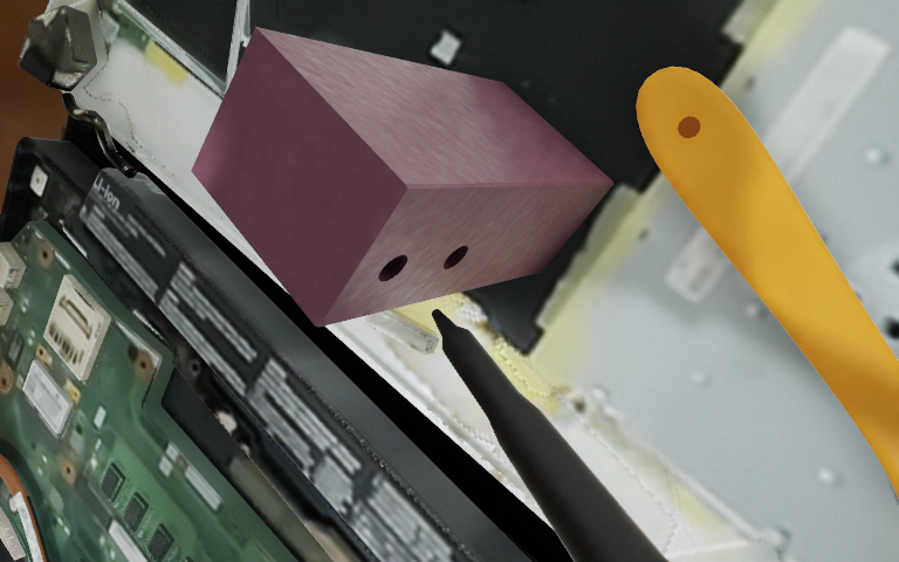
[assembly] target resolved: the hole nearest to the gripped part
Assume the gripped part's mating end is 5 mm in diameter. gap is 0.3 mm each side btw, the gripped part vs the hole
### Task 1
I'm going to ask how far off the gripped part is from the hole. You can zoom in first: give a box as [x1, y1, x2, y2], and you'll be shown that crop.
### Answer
[290, 130, 610, 450]
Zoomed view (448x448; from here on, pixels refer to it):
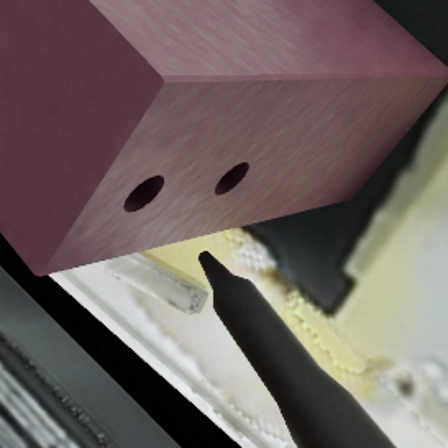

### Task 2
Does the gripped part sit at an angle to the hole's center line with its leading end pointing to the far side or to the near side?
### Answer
far side

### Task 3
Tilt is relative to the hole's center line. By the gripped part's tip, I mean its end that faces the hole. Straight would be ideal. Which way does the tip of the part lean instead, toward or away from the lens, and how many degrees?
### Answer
Away from the lens, 24.9°

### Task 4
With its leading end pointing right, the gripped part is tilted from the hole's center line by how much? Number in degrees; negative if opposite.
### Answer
+3.9

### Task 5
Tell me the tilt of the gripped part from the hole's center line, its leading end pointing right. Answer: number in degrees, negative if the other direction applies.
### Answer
+3.9

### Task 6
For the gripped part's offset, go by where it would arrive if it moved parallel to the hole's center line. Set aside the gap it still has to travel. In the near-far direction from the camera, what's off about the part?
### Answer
It's too near the camera.

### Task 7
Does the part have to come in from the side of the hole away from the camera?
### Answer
No
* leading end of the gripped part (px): x=203, y=256
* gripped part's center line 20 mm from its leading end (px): x=299, y=386
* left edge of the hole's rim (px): x=124, y=211
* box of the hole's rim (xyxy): [123, 175, 164, 212]
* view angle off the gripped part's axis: 46.9 deg
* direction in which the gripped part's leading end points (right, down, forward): [-0.45, -0.56, 0.70]
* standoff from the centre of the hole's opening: 10.9 mm
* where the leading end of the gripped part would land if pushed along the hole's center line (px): x=140, y=184
